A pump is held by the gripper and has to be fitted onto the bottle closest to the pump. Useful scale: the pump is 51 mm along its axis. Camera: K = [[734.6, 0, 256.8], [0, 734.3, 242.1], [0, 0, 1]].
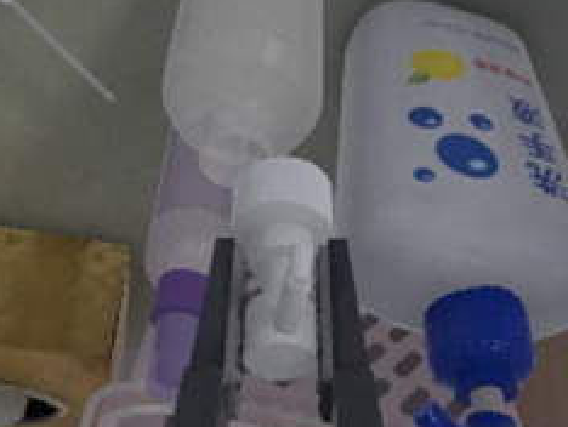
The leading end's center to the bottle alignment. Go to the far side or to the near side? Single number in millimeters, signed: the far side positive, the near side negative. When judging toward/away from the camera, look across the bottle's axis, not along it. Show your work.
Leading end at (282, 190), bottle at (238, 128)
Gap along the axis ≈ 20.6 mm
Pushed straight on, it lands at (285, 136)
Its miss has a component of 4.0 px to the far side
Scale that way ≈ 2.76 px/mm
Offset = 4.0 / 2.76 = 1.4 mm
Final answer: -1.4
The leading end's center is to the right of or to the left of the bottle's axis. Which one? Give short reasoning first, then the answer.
Leading end at (282, 190), bottle at (238, 128)
Gap along the axis ≈ 20.6 mm
Pushed straight on, it lands at (285, 136)
Its miss has a component of 47.0 px right
Scale that way ≈ 3.66 px/mm
Offset = 47.0 / 3.66 = 12.8 mm
Final answer: right
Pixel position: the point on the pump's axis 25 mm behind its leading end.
(282, 265)
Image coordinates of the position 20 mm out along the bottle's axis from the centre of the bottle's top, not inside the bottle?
(232, 181)
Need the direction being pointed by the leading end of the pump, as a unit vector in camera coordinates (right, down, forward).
[0.02, -0.74, 0.67]
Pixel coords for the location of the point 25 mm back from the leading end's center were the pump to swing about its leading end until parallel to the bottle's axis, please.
(278, 267)
